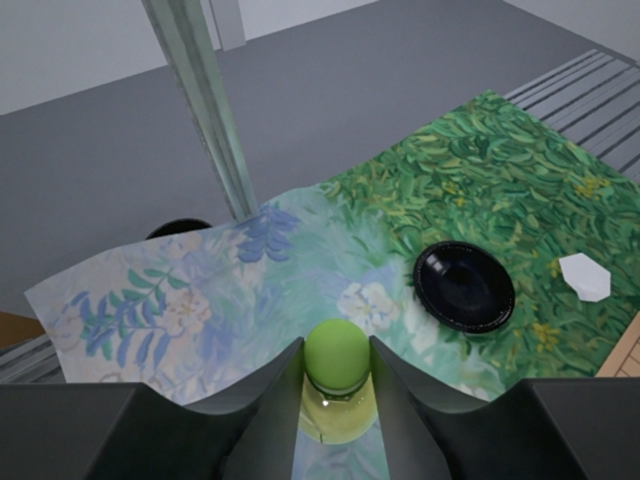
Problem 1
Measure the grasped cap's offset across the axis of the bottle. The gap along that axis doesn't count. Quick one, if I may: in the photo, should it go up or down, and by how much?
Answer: Down, 5 mm
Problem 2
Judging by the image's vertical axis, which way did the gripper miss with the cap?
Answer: Up
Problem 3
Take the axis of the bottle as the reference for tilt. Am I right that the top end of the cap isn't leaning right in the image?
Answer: Yes
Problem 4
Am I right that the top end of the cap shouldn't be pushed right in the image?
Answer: No
